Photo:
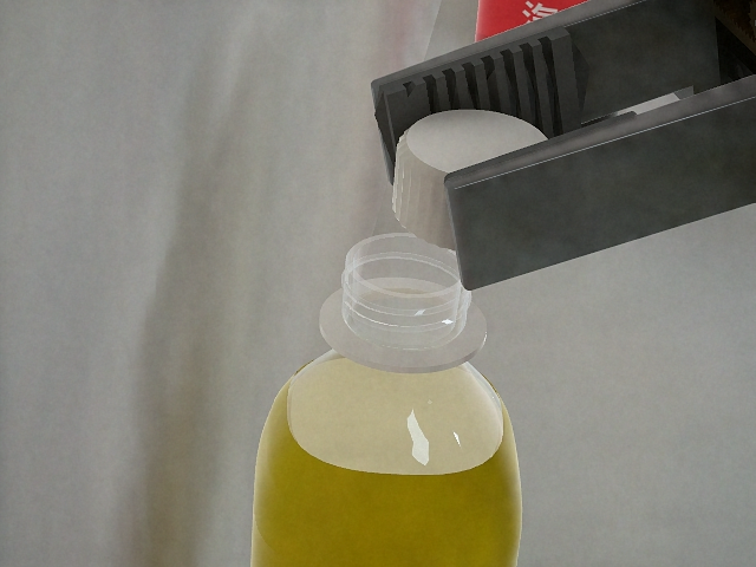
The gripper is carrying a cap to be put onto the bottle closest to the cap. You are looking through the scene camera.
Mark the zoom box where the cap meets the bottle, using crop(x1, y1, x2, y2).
crop(296, 20, 756, 480)
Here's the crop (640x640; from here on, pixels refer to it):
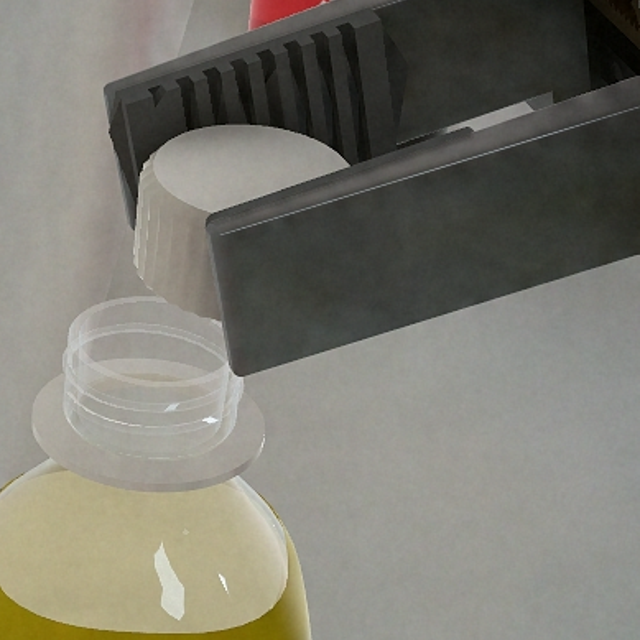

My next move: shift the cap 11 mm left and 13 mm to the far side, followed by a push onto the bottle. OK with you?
Yes. It's already straight, so go ahead.

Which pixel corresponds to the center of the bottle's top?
(156, 340)

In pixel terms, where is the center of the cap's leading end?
(243, 269)

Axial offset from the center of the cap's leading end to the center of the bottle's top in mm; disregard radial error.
20 mm

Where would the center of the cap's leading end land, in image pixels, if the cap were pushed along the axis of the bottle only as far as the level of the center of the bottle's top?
(230, 395)

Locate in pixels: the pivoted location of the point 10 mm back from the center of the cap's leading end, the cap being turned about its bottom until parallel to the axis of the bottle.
(250, 205)

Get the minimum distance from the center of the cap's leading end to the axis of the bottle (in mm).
17
